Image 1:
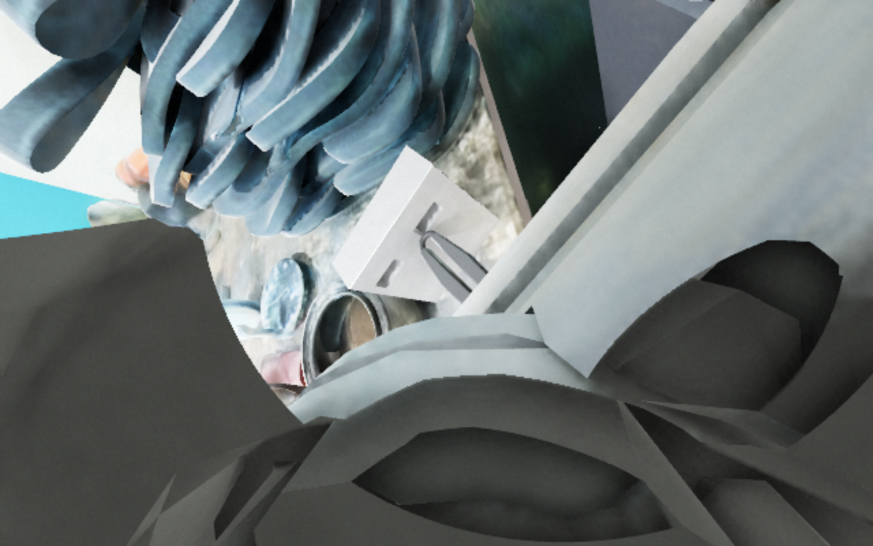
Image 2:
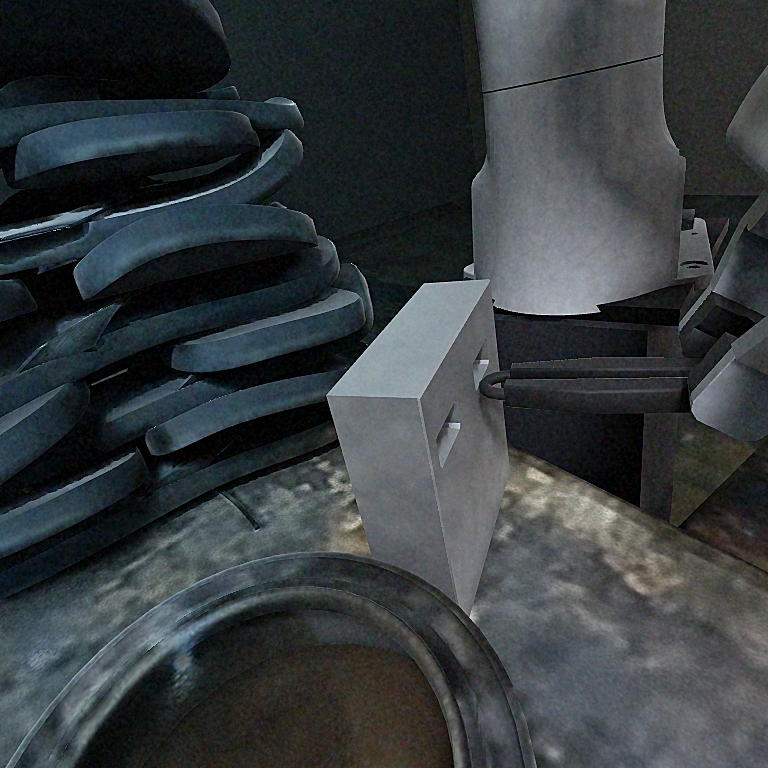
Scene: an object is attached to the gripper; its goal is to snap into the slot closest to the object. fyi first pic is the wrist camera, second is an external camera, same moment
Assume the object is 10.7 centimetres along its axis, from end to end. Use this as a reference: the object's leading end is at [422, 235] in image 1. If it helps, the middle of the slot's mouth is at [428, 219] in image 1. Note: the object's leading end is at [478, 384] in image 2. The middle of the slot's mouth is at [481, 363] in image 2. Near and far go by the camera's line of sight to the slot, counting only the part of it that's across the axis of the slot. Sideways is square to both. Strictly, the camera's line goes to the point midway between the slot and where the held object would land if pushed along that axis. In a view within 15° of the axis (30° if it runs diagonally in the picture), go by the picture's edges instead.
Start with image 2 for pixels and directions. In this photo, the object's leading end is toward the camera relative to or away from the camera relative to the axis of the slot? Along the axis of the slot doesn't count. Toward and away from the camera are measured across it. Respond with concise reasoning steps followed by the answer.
Image 2: leading end at [478, 384], slot at [481, 363]
Image 1: leading end at [422, 235], slot at [428, 219]
Let g be the gap along the axis, d the offset away from image 2's camera, and s the offset downward in image 2
s ≈ 7.0 mm
In image 2 it looks -0.7 mm out along the axis: 0.97 g + 0.24 d = -0.7
In image 1 it looks 9.4 mm across the axis (down is positive): -0.94 d + 0.34 s = 9.4
Solving: g = 1.1 mm, d = -7.5 mm
So: toward
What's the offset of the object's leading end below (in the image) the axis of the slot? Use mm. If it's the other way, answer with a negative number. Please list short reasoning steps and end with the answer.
Leading end at [478, 384], slot at [481, 363]
Gap along the axis ≈ 1.1 mm
Pushed straight in, it lands at [475, 384]
Its miss has a component of 20.8 px down in the image
Scale that way ≈ 2.96 px/mm
Offset = 20.8 / 2.96 = 7.0 mm
So: 7.0
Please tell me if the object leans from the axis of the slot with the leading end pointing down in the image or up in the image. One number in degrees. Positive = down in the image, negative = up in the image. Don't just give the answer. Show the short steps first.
Leading end at [478, 384]
50 mm back along its center line: [648, 384]
If it were straight, that would be at [648, 387]
The difference has a component of 3.3 px up in the image
At about 3.45 px/mm, that's 3.3 / 3.45 = 1.0 mm
Its rear end leans asin(1.0 / 50) = 1° that way, so its leading end points down in the image
So: 1
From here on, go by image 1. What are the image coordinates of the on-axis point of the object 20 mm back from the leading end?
[441, 254]
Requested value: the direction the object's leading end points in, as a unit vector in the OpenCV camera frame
[-0.57, -0.61, 0.56]
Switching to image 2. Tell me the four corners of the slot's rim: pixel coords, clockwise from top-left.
[486, 337], [489, 362], [475, 392], [472, 365]
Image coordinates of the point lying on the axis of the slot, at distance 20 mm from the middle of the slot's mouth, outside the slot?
[541, 364]
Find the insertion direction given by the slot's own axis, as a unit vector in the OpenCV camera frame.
[-0.91, -0.02, 0.41]
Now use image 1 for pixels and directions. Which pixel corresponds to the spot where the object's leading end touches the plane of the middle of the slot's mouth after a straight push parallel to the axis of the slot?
[421, 234]
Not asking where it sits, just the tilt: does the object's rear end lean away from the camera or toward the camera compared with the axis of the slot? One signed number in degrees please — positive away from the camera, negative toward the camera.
-1
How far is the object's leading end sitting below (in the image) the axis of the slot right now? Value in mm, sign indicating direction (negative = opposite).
9.2
